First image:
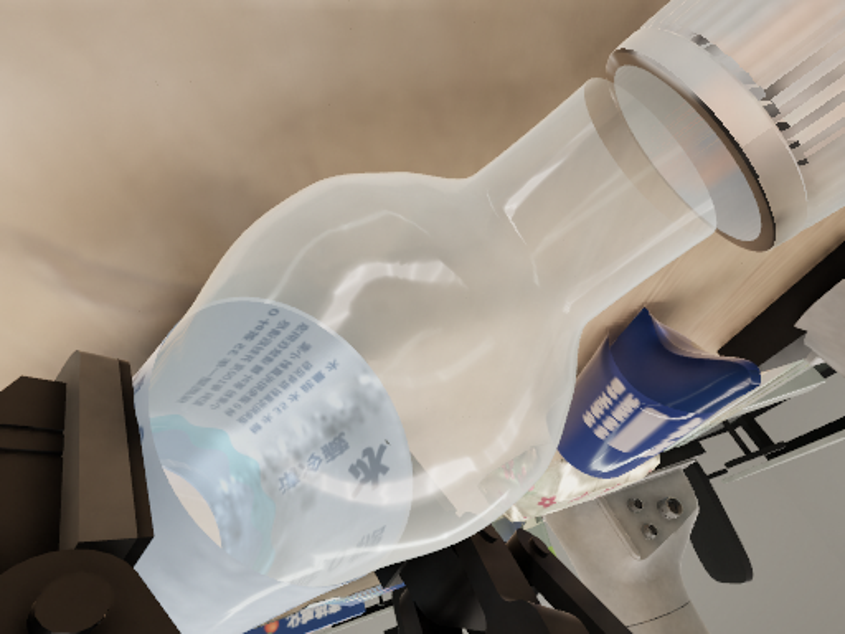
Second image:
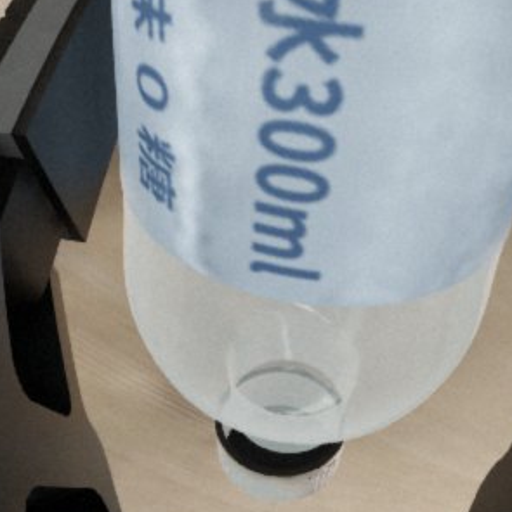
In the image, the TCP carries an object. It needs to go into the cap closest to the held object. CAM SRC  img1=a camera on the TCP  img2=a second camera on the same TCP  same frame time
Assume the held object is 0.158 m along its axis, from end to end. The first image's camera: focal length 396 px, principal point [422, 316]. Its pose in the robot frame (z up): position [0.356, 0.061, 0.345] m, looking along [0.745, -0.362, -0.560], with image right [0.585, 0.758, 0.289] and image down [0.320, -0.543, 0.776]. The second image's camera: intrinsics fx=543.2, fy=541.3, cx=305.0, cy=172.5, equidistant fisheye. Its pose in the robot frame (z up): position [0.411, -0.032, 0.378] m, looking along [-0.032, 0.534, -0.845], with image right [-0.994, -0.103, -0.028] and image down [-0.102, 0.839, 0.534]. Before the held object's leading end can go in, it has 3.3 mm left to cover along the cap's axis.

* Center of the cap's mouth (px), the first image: [680, 156]
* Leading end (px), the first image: [644, 160]
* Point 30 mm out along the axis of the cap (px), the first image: [495, 292]
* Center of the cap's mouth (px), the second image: [280, 418]
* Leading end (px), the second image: [287, 404]
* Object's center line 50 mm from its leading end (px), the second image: [308, 250]
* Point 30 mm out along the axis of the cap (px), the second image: [284, 338]
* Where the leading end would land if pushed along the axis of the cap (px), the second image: [286, 411]
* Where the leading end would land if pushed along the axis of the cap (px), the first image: [668, 142]
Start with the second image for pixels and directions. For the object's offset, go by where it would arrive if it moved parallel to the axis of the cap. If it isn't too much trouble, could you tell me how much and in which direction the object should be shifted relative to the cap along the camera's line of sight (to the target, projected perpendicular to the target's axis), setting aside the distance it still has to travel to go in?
2.0 mm toward the camera
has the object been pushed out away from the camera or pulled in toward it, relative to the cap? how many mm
pushed out away from the camera, 2.0 mm
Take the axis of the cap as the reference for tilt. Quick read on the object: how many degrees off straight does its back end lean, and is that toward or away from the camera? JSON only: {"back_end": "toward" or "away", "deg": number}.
{"back_end": "toward", "deg": 2.6}
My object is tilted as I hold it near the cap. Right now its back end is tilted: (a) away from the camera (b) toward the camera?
b
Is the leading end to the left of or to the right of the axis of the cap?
Right
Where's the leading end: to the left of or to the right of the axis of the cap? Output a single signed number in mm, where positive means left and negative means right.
-1.3
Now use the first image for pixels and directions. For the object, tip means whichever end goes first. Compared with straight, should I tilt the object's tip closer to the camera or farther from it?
Closer to the camera.
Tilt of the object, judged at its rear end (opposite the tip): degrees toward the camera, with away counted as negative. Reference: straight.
3.4°
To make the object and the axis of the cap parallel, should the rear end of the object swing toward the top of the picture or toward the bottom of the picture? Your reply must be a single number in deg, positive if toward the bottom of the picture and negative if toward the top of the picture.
-0.8
